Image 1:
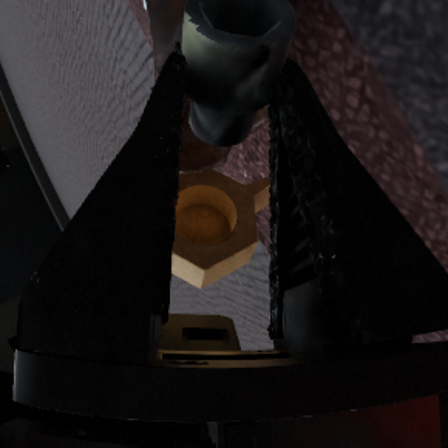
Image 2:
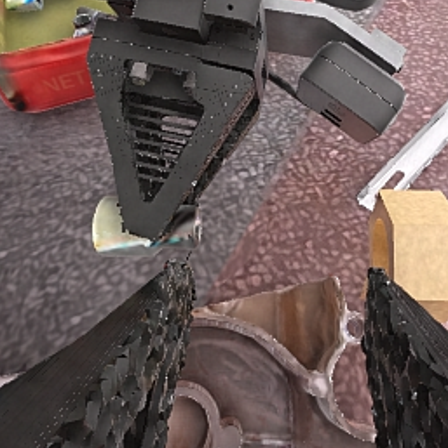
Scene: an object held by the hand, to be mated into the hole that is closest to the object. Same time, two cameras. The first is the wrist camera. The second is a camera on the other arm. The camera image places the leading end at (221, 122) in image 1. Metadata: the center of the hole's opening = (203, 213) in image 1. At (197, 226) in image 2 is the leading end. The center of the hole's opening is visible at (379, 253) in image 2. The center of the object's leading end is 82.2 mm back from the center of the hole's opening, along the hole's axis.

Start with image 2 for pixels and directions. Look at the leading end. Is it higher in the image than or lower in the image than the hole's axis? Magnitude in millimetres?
Higher, 10 mm
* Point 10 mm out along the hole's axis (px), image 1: (204, 204)
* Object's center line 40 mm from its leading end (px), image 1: (239, 17)
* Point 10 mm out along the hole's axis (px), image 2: (357, 253)
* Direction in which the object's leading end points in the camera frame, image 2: [1.00, 0.01, -0.03]
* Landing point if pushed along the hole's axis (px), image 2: (380, 231)
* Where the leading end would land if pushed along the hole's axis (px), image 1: (201, 232)
